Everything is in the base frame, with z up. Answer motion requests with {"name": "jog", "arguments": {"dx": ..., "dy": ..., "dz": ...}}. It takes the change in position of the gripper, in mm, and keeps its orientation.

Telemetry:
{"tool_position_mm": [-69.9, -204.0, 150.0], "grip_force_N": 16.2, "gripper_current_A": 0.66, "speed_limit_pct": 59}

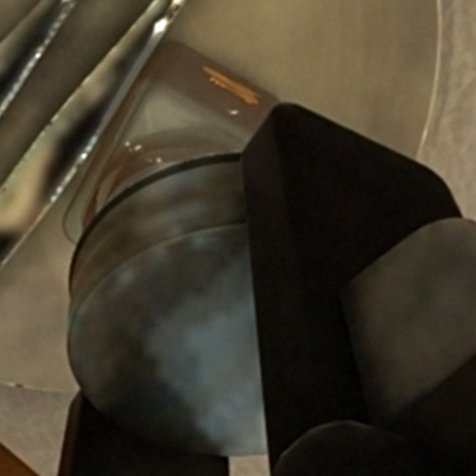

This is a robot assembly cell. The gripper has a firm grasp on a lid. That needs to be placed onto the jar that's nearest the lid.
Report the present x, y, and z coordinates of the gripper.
[-69.9, -204.0, 150.0]
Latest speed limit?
59%
